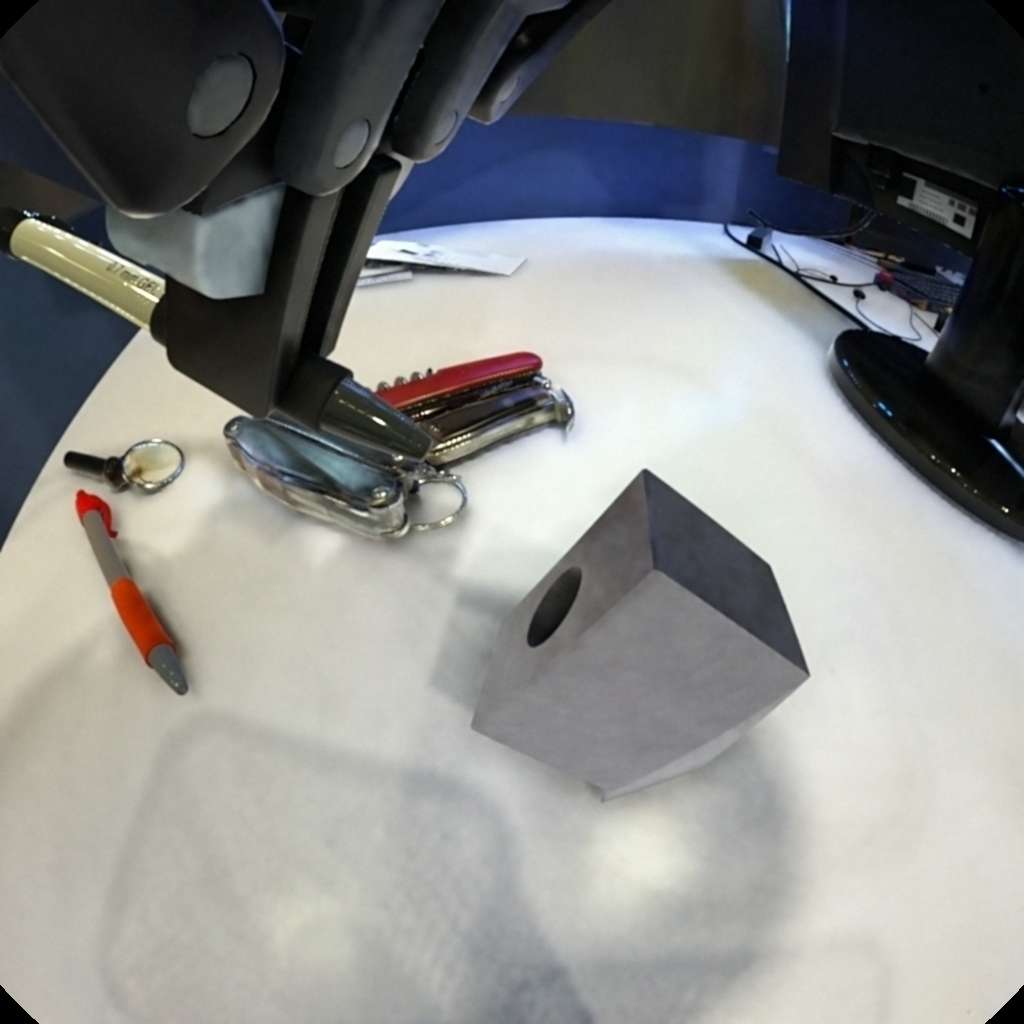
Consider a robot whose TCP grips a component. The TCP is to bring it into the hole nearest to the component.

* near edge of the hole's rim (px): [565, 617]
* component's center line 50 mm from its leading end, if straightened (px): [202, 306]
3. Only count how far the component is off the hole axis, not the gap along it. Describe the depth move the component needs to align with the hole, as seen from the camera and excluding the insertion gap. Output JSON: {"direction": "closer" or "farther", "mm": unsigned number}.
{"direction": "farther", "mm": 4.3}
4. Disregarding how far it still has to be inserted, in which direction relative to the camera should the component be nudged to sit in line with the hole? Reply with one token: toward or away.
away
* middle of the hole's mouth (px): [553, 606]
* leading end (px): [428, 451]
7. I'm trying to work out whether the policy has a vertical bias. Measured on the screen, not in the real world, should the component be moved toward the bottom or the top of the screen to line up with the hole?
Bottom
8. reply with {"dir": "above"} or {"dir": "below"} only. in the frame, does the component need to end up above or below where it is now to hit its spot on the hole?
{"dir": "below"}
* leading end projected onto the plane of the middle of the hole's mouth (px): [593, 558]
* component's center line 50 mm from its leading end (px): [189, 324]
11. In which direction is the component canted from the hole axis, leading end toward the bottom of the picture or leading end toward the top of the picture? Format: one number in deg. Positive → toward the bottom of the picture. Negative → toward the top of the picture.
-4
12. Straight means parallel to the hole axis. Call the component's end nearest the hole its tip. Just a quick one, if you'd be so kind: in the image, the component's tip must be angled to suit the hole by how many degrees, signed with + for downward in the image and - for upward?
+4°
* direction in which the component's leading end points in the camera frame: [0.87, 0.47, 0.15]
